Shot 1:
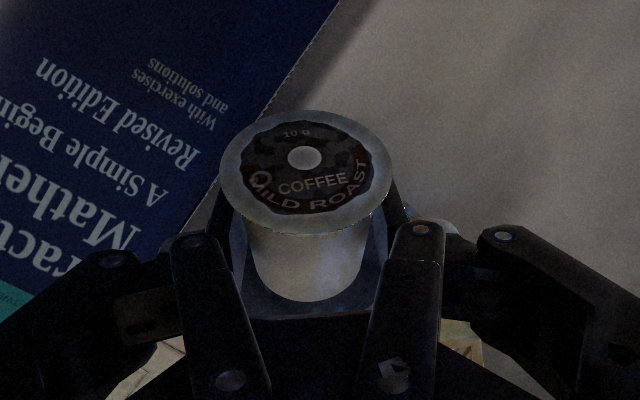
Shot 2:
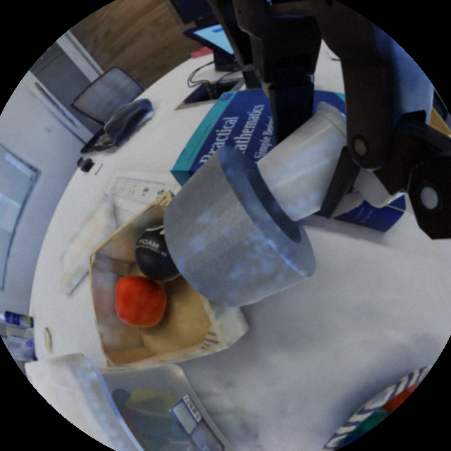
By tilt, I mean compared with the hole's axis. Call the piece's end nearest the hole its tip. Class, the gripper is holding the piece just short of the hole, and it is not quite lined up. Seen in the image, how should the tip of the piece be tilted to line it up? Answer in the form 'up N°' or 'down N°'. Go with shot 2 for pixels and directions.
down 4°
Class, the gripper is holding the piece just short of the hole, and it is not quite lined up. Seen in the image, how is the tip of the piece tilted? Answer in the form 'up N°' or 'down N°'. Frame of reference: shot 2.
up 4°
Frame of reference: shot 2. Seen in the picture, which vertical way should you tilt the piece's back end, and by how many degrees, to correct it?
Up, 4°
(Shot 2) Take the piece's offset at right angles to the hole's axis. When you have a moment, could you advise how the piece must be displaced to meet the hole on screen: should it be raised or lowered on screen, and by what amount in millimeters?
Lowered, 5.4 mm
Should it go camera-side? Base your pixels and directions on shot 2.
Yes.
